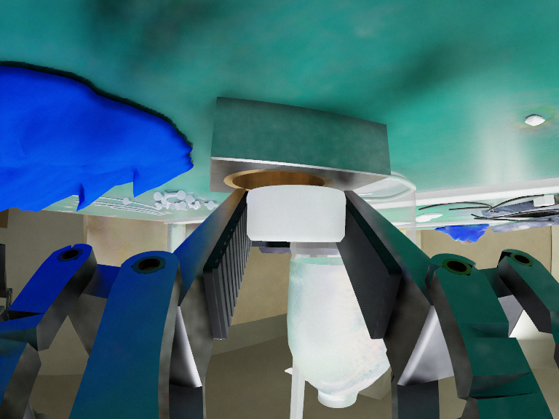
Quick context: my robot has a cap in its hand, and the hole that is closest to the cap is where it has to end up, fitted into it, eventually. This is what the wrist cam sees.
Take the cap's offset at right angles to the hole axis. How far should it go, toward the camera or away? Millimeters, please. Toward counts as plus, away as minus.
-7.9 mm
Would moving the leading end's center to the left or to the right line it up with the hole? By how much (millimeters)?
6.8 mm left
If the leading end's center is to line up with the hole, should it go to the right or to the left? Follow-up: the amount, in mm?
6.8 mm left
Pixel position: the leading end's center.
(296,194)
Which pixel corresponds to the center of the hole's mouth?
(278,183)
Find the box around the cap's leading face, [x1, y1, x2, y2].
[247, 184, 345, 201]
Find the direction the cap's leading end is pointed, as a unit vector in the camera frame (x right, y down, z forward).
[0.02, -0.99, 0.11]
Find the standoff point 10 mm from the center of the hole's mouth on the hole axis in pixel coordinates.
(278,208)
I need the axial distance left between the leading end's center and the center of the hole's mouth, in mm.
5.7
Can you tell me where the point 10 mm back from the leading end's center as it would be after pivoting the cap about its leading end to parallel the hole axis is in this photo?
(296,221)
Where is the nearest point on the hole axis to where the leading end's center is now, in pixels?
(278,197)
